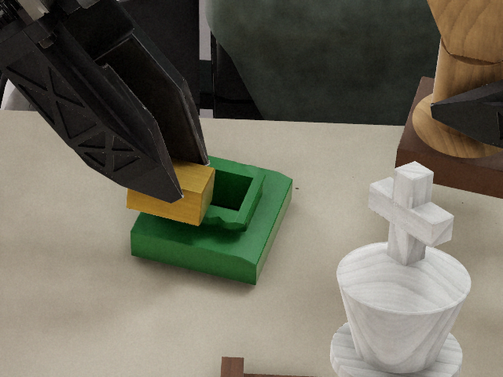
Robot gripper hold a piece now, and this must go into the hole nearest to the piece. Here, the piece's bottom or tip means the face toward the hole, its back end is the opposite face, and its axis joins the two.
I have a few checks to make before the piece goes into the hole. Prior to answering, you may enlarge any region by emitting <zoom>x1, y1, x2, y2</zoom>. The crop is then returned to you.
<zoom>40, 40, 320, 320</zoom>
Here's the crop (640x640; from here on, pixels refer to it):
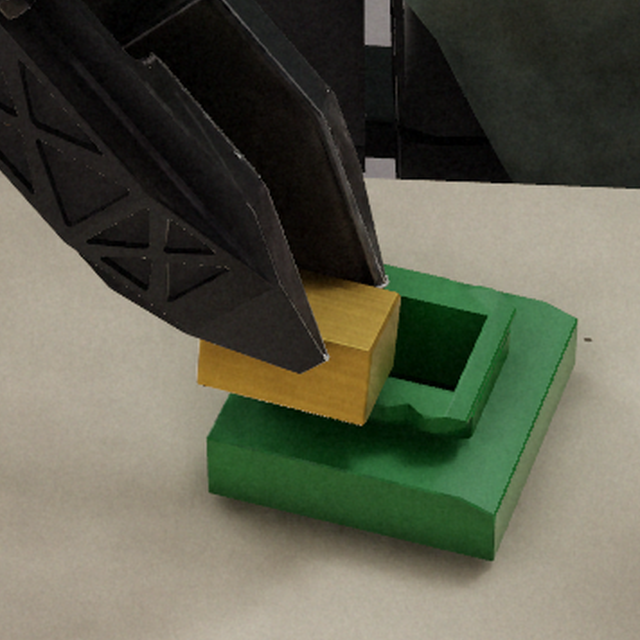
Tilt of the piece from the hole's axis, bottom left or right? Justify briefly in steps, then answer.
Bottom at (294, 376)
10 mm back along its center line: (299, 323)
If it were straight, that would be at (294, 327)
The difference has a component of 5.3 px right
At about 6.87 px/mm, that's 5.3 / 6.87 = 0.8 mm
Its back end leans asin(0.8 / 10) = 5° that way, so its bottom points left
=> Left
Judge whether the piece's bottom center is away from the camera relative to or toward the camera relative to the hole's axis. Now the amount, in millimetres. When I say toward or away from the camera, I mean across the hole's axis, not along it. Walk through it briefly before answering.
Bottom at (294, 376), hole at (384, 333)
Gap along the axis ≈ 2.4 mm
Pushed straight in, it lands at (295, 388)
Its miss has a component of 55.1 px toward the camera
Scale that way ≈ 4.65 px/mm
Offset = 55.1 / 4.65 = 11.8 mm
=> Toward, 11.8 mm
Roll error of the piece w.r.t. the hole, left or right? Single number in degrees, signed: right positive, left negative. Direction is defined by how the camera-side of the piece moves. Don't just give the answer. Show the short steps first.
Across its bottom, its midline runs from (211, 355) to (379, 397)
Matched to the hole, that would run from (211, 354) to (378, 399)
So it's rolled about 1° right
=> 1
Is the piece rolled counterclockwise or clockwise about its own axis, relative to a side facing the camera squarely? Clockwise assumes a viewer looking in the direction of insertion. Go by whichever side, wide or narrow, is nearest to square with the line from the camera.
Clockwise
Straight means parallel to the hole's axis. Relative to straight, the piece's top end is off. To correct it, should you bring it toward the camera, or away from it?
toward
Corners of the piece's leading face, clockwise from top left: (228, 325), (394, 366), (363, 429), (193, 387)
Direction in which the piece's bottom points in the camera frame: [-0.10, 0.79, 0.61]
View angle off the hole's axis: 47°
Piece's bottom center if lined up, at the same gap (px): (384, 321)
